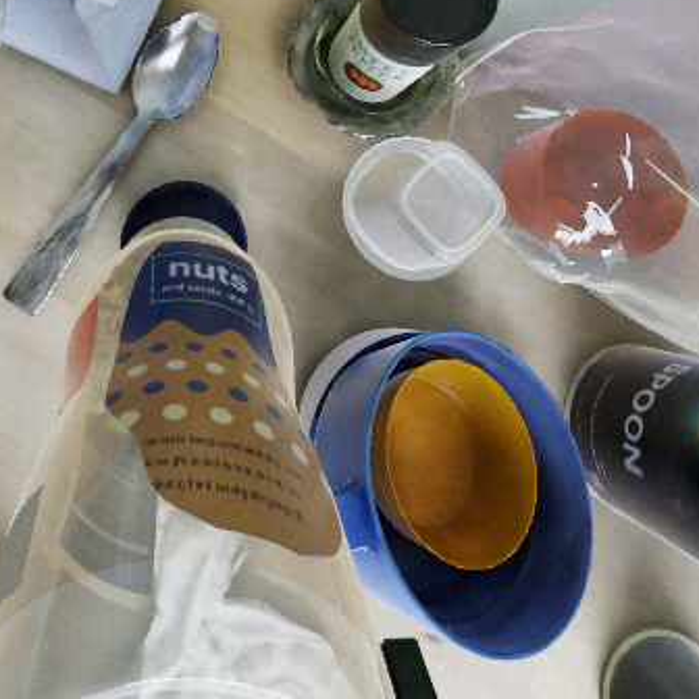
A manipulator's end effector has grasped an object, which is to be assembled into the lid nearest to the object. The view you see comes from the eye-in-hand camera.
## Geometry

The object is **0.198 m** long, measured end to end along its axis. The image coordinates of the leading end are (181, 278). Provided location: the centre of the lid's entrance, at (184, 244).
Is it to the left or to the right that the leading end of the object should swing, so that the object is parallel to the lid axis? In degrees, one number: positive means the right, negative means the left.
0.3

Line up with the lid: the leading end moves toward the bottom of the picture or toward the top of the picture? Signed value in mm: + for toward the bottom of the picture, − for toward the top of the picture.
-15.7

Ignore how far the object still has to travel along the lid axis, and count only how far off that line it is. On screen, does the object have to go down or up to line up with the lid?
Up

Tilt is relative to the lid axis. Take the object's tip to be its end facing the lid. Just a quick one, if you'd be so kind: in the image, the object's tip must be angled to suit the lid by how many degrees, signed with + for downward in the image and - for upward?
+22.4°

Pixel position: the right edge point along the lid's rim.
(244, 244)

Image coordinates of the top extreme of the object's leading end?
(182, 216)

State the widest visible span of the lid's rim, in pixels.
123

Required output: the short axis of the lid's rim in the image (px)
119

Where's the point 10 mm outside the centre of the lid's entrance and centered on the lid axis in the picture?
(183, 244)

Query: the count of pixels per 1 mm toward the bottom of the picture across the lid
2.0

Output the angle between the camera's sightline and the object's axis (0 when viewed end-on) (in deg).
25.1

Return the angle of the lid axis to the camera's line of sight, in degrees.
0.5

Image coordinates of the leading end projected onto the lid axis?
(183, 244)
